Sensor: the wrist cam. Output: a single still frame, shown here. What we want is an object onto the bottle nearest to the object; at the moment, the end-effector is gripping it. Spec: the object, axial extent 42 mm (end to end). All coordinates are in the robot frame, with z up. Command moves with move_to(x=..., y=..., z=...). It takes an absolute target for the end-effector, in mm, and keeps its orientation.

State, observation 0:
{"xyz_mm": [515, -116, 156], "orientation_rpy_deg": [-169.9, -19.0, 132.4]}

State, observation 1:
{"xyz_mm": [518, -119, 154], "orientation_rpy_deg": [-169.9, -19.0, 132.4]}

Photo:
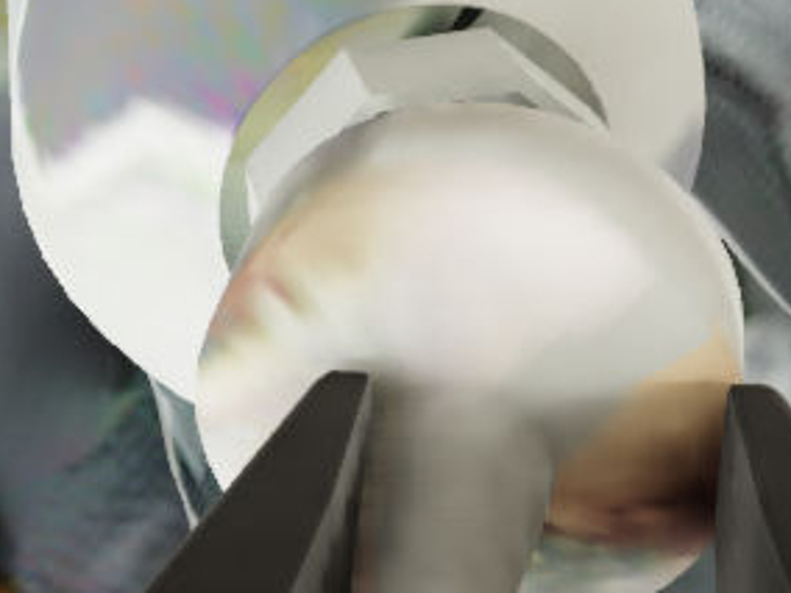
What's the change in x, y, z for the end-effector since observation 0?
[3, -3, -2]
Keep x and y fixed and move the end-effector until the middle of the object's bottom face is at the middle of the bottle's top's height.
move_to(x=518, y=-119, z=145)
